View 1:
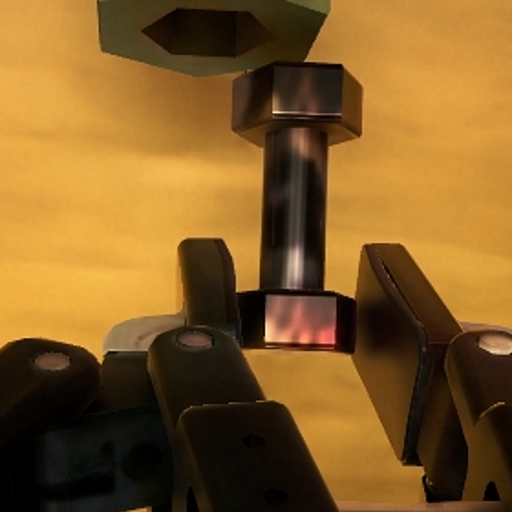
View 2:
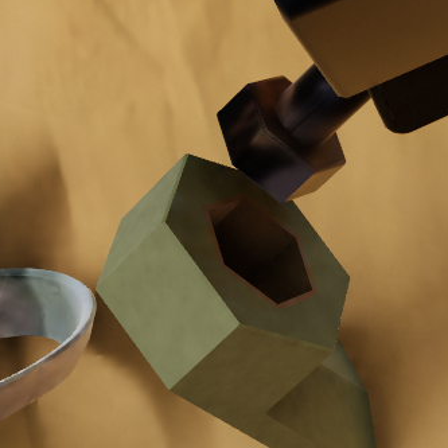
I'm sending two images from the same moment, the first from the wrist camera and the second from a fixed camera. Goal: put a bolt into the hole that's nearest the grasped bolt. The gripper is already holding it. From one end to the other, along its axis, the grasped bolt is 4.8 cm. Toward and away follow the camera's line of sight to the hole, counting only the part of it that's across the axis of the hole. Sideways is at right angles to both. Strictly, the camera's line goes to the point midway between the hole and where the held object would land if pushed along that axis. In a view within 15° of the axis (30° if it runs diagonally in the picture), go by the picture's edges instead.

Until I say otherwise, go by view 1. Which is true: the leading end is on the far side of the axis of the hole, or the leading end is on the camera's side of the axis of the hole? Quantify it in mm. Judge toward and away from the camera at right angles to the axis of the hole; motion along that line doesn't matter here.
1.8 mm to the far side
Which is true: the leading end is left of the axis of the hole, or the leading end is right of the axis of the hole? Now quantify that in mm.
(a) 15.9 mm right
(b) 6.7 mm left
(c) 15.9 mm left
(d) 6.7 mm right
a
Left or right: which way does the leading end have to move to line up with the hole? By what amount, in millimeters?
15.9 mm left
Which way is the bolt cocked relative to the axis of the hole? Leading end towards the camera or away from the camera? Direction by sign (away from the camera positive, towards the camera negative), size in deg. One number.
-1
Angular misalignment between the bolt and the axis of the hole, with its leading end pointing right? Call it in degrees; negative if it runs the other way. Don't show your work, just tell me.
0
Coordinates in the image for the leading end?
(298, 76)
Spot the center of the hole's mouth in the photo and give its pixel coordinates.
(208, 34)
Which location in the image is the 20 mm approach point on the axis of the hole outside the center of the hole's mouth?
(203, 147)
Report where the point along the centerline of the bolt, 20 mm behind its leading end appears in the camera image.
(294, 190)
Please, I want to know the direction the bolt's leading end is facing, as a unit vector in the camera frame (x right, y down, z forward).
[0.04, -1.00, 0.05]
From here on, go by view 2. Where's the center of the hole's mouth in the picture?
(260, 250)
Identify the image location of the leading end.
(261, 157)
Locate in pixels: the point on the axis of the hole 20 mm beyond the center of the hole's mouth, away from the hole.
(332, 181)
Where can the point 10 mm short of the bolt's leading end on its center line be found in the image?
(297, 123)
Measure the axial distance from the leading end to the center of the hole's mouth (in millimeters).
6.7
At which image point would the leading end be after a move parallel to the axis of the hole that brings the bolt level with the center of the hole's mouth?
(238, 180)
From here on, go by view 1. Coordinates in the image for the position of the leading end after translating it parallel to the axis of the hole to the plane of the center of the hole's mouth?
(299, 39)
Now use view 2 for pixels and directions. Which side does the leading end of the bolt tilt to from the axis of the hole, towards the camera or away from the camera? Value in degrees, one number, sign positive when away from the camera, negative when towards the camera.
-1
